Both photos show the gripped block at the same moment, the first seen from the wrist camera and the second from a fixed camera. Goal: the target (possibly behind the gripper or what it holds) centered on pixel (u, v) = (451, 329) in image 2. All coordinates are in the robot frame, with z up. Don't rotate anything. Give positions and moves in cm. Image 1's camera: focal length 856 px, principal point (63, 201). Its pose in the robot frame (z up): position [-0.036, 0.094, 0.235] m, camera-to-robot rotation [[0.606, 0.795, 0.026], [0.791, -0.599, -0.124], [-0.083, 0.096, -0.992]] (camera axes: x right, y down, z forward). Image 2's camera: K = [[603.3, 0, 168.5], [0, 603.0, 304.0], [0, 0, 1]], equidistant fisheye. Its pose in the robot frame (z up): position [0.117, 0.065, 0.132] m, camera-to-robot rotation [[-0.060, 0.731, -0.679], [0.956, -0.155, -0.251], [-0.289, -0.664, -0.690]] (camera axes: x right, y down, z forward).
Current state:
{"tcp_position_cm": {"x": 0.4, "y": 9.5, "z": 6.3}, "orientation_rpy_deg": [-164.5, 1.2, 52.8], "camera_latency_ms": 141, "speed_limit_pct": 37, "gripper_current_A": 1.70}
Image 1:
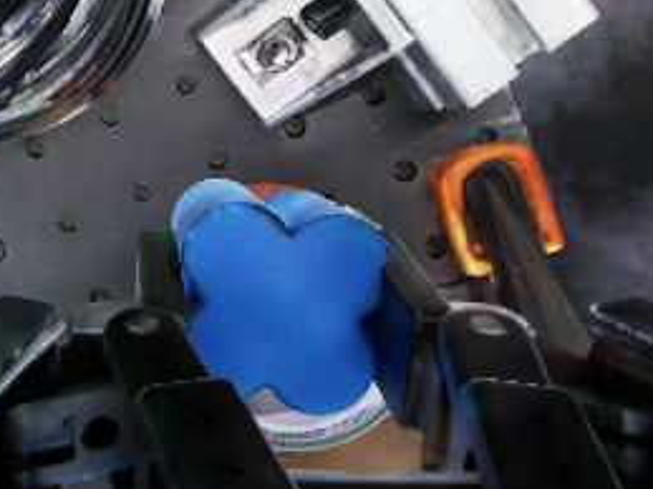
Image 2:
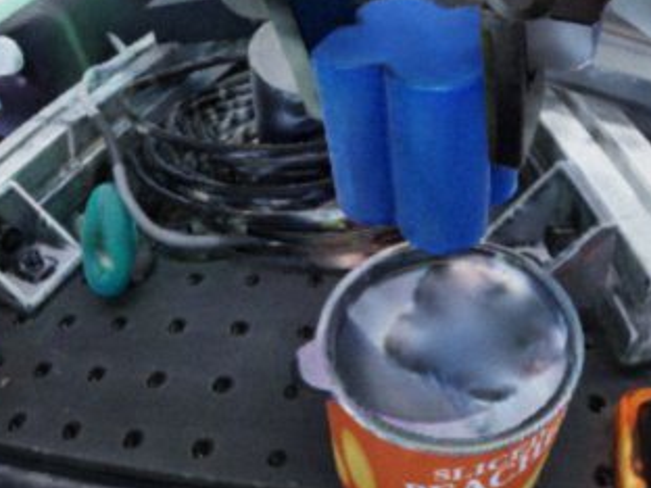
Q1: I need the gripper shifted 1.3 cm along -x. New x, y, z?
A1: {"x": -0.9, "y": 9.5, "z": 6.3}

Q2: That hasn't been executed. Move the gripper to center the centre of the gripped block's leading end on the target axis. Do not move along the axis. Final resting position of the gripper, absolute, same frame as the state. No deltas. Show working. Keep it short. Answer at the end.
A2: Now at {"x": 0.4, "y": 9.5, "z": 6.3}
Move by {"x": 2.4, "y": 0.0, "z": 0.0}
x: 0.4 + 2.4 = 2.8
y: 9.5 + 0.0 = 9.5
z: 6.3 + 0.0 = 6.3
Final answer: {"x": 2.8, "y": 9.5, "z": 6.3}
